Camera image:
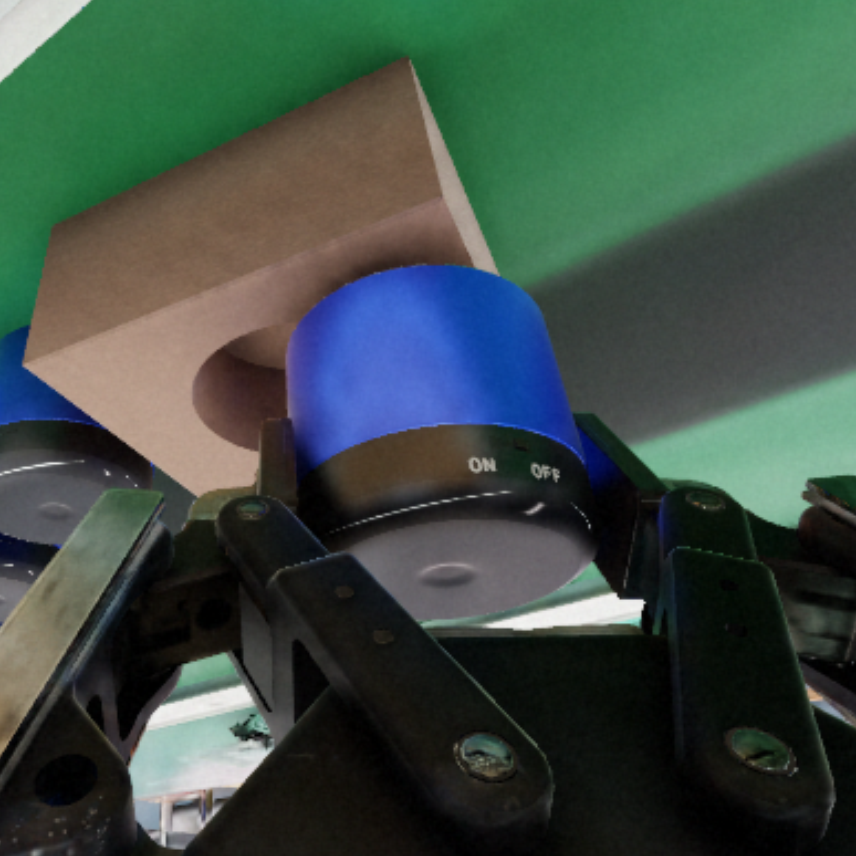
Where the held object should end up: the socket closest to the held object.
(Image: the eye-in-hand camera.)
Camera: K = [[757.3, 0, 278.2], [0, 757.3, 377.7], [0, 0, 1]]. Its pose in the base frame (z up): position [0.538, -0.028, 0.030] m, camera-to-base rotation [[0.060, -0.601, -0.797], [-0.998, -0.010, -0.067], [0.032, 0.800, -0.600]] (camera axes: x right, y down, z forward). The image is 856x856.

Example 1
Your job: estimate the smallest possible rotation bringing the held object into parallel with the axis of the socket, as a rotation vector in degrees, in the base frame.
[1, 0, 0]
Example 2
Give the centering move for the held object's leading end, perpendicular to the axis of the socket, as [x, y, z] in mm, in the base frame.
[-25.2, 22.2, 0.0]
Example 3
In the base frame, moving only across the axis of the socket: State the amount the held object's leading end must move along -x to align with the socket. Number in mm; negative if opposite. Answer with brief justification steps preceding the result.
Move right ≈ -27.0 mm, along [0.21, -0.98, 0.00]
Move to the far side ≈ 19.9 mm, along [-0.98, -0.21, 0.00]
x: -27.0 × 0.21 + 19.9 × -0.98 = -25.2 mm
Final answer: 25.2
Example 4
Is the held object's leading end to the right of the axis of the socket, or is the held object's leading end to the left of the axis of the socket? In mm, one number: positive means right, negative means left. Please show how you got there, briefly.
Leading end at (413, 354), socket at (307, 396)
Gap along the axis ≈ 5.6 mm
Pushed straight in, it lands at (410, 335)
Its miss has a component of 109.1 px right
Scale that way ≈ 4.04 px/mm
Offset = 109.1 / 4.04 = 27.0 mm
Final answer: 27.0
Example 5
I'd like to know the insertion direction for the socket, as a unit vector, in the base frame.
[0.00, 0.00, -1.00]
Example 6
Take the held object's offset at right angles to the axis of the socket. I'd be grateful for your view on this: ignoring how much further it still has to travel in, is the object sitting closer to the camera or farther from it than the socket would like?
closer
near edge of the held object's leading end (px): (411, 263)
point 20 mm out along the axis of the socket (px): (311, 463)
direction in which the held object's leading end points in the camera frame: [-0.01, -0.80, 0.60]
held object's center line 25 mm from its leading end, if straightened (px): (429, 446)
